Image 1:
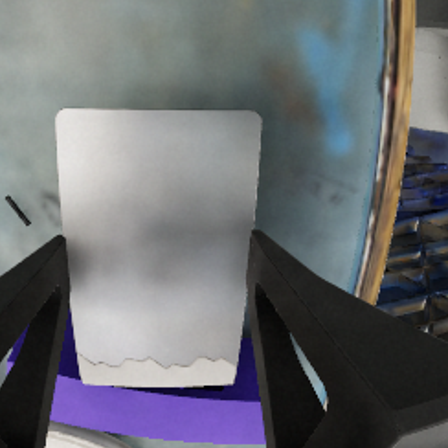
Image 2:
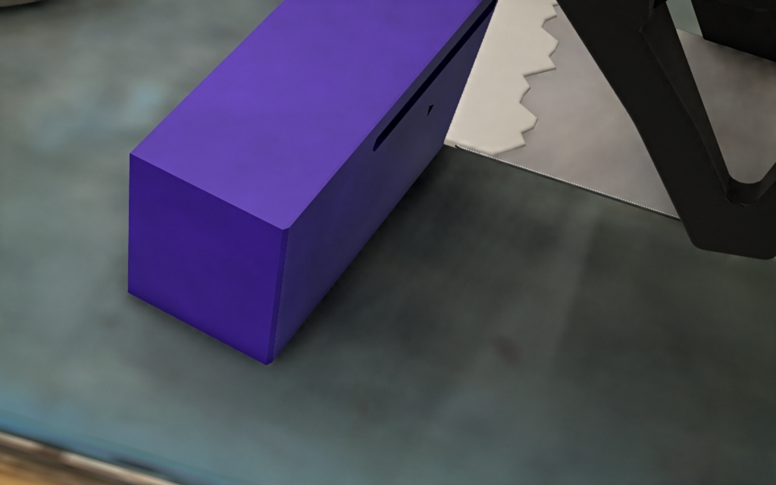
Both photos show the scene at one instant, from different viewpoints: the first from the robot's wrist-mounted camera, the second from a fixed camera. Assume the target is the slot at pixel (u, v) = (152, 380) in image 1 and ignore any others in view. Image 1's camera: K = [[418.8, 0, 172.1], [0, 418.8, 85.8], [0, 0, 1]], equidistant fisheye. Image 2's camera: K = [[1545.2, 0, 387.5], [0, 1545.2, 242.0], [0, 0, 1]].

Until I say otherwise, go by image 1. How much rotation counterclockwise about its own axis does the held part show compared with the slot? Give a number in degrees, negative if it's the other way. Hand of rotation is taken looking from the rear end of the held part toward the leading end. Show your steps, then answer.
Across its leading end, its midline runs from (82, 382) to (233, 382)
Matched to the slot, that would run from (82, 382) to (233, 383)
So it's rolled about 0°
Answer: 0
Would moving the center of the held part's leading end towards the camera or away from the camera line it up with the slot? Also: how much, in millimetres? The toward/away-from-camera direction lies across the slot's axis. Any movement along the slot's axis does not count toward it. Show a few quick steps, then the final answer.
Image 1: leading end at (158, 385), slot at (152, 380)
Image 2: leading end at (477, 54), slot at (438, 70)
Let g be the gap along the axis, d the offset away from image 1's camera, and s the offset to the right in image 1
s ≈ 2.2 mm
In image 1 it looks -1.1 mm out along the axis: 0.66 g + 0.75 d - 0.01 s = -1.1
In image 2 it looks 5.5 mm out along the axis: 0.97 g + 0.12 d - 0.22 s = 5.5
Solving: g = 7.1 mm, d = -7.7 mm
Answer: 7.7 mm away
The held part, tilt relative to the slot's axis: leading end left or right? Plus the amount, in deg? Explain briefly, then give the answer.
Leading end at (158, 385)
50 mm back along its center line: (157, 266)
If it were straight, that would be at (197, 273)
The difference has a component of 40.1 px left
At about 3.68 px/mm, that's 40.1 / 3.68 = 10.9 mm
Its rear end leans asin(10.9 / 50) = 13° that way, so its leading end points right
Answer: 13° right
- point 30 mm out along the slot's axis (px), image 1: (172, 324)
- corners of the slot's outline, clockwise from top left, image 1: (80, 363), (223, 384), (224, 391), (78, 370)
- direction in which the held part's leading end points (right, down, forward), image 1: [-0.02, 0.99, 0.13]
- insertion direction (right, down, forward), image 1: [-0.23, 0.96, 0.16]
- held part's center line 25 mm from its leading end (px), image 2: (604, 95)
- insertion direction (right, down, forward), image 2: [-0.87, -0.43, 0.23]
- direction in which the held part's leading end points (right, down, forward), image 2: [-0.95, -0.31, 0.06]
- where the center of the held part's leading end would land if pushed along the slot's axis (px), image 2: (444, 39)
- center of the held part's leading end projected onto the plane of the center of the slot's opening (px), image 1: (153, 397)
